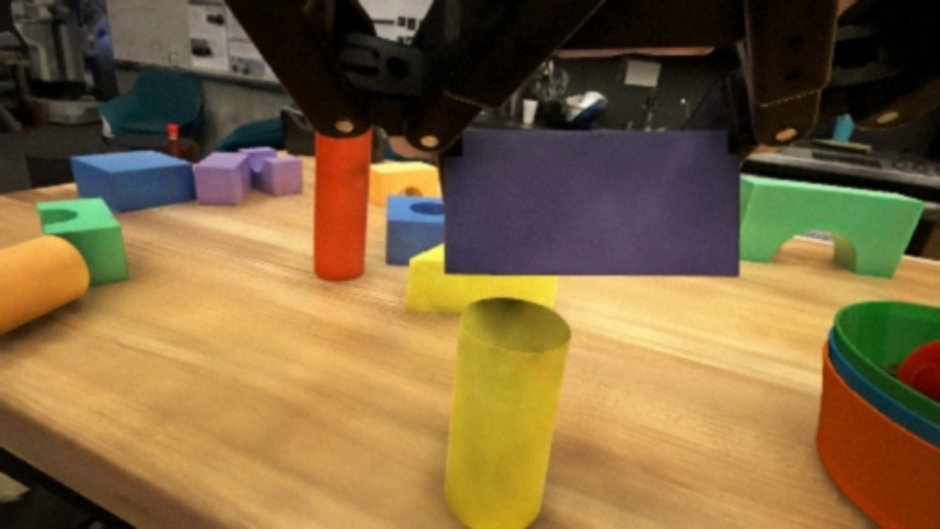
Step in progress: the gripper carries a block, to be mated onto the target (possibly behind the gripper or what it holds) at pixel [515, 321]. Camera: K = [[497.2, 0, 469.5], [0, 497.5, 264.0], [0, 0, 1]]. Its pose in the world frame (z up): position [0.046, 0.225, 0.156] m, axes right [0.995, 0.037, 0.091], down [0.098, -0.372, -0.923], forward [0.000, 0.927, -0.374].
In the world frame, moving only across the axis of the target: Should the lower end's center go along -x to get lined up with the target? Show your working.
Move right ≈ -14.4 mm, along [0.99, -0.16, 0.00]
Move farther from the camera ≈ -3.2 mm, along [0.16, 0.99, 0.00]
x: -14.4 × 0.99 + -3.2 × 0.16 = -14.8 mm
Answer: yes
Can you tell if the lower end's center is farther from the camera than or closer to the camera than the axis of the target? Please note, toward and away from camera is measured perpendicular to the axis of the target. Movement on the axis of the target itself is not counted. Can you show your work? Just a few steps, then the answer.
Lower end at (566, 274), target at (515, 321)
Gap along the axis ≈ 18.8 mm
Pushed straight on, it lands at (557, 324)
Its miss has a component of 4.4 px farther from the camera
Scale that way ≈ 1.36 px/mm
Offset = 4.4 / 1.36 = 3.2 mm
Answer: farther
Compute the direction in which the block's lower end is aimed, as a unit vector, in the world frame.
[0.09, -0.38, -0.92]
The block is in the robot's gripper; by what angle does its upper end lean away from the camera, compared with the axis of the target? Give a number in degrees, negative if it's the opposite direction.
21
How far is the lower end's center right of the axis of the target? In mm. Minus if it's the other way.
14.4
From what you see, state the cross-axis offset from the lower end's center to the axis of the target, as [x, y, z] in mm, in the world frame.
[-14.7, -0.9, 0.0]
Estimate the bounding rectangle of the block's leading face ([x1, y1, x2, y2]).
[443, 272, 744, 278]
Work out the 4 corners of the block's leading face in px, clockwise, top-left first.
(443, 276), (458, 272), (643, 273), (744, 278)
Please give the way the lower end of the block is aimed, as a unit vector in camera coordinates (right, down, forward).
[0.00, 1.00, 0.00]
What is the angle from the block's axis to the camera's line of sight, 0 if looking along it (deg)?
89 deg
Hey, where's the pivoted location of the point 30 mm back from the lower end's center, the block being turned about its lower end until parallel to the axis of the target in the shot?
(582, 185)
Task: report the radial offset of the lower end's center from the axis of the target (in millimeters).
14.7 mm
